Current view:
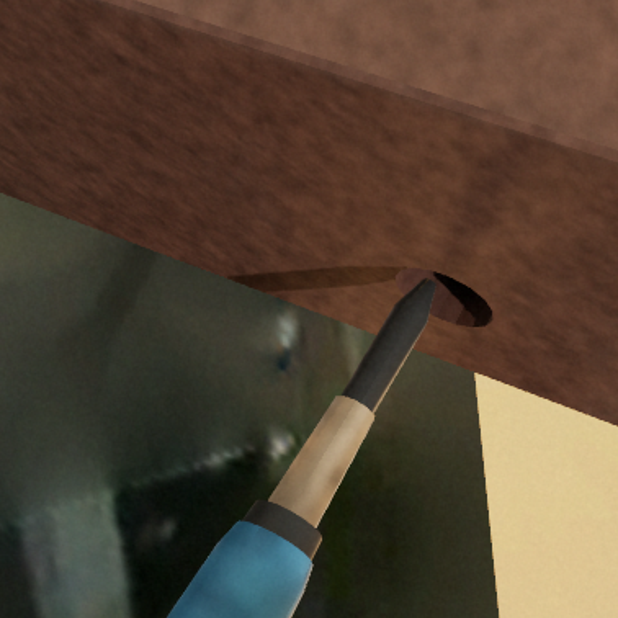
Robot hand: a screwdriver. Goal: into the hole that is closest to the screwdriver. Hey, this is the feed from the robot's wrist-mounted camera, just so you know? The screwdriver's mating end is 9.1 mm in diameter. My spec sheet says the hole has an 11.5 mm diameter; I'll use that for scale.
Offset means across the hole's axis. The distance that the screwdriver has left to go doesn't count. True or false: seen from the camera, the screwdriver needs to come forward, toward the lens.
False

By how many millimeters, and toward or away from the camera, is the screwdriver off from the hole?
6 mm toward the camera.

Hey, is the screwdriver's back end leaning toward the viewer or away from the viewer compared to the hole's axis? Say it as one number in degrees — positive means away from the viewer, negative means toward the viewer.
-1

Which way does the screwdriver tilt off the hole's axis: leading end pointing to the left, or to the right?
right

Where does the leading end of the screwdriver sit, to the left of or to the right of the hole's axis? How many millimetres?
2 mm left

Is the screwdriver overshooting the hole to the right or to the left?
left

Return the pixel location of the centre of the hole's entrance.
[443, 298]

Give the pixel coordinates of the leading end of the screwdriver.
[429, 282]

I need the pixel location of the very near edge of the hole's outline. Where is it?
[454, 278]

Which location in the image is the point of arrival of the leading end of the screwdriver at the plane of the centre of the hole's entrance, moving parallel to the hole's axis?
[436, 268]

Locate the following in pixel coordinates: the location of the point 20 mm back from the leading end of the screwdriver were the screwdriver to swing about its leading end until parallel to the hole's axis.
[343, 444]
